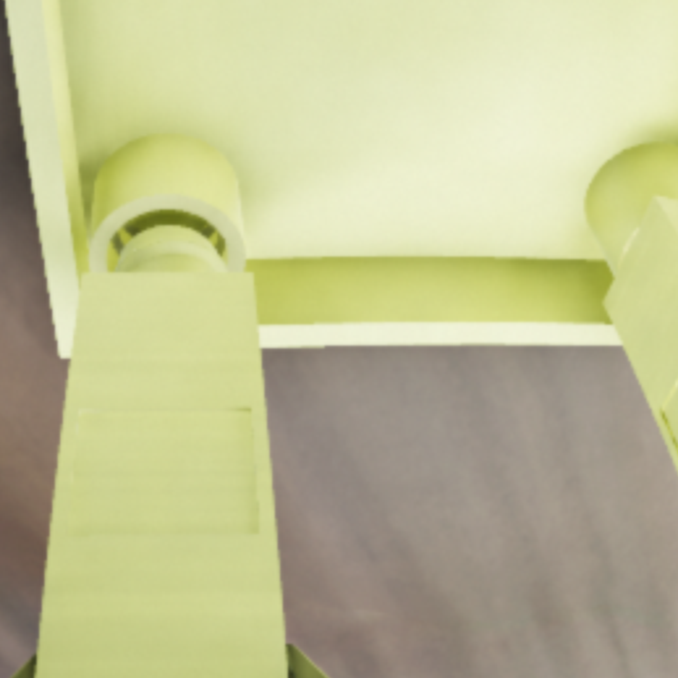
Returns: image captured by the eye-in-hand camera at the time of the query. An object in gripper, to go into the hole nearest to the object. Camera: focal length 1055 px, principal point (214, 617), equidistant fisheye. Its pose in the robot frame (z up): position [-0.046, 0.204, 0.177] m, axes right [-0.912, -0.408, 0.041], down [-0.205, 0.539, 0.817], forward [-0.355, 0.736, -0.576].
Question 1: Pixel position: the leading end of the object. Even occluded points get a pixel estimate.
(168, 266)
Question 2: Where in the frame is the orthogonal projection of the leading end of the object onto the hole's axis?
(167, 268)
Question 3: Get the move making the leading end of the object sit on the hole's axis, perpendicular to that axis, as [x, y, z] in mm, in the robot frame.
[0.1, 0.5, 0.0]
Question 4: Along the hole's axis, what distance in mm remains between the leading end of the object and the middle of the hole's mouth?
3 mm
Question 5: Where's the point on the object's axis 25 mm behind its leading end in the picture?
(167, 339)
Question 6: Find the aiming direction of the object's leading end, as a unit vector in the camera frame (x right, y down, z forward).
[-0.02, -0.78, 0.62]
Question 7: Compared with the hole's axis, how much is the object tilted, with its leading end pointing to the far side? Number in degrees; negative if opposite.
+3
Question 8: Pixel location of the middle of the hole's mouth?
(167, 259)
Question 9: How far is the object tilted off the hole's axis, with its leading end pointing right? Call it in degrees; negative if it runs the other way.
+1
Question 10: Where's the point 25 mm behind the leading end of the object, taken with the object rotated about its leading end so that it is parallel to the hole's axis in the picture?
(170, 345)
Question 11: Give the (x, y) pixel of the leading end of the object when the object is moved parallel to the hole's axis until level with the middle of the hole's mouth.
(168, 258)
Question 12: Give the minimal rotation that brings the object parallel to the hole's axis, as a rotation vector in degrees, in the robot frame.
[-3, -2, 0]
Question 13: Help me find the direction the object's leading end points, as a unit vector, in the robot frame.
[-0.04, 0.04, -1.00]
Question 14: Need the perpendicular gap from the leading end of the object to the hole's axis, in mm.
0
